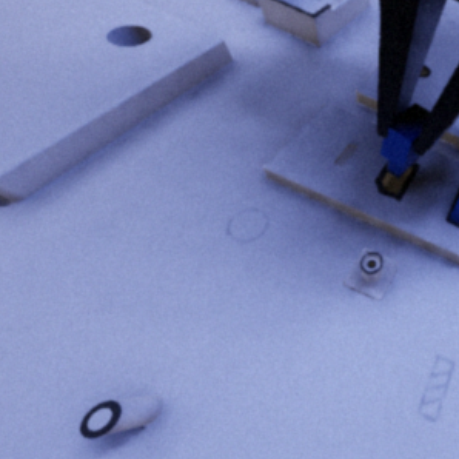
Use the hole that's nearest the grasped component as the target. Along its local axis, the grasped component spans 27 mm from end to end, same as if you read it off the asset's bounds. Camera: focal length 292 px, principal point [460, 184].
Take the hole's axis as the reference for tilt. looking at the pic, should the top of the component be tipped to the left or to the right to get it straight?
left
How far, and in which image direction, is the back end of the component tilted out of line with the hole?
6° to the right
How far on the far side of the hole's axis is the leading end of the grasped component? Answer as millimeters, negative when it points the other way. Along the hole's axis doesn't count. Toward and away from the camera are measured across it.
0.0
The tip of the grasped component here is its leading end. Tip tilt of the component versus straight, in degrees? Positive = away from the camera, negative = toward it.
-7°
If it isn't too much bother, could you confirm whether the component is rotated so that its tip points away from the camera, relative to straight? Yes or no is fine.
No
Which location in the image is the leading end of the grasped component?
[401, 164]
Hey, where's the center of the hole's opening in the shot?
[397, 176]
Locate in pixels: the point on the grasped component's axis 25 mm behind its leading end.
[413, 124]
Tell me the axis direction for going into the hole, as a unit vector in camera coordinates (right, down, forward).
[-0.23, 0.51, 0.83]
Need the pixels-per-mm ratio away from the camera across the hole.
1.7
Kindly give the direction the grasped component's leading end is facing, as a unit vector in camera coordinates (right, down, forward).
[-0.33, 0.60, 0.73]
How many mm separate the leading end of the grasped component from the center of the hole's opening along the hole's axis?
10.5 mm
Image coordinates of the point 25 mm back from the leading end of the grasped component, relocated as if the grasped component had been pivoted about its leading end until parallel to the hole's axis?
[405, 128]
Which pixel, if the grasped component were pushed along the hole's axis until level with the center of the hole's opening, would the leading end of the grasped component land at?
[400, 176]
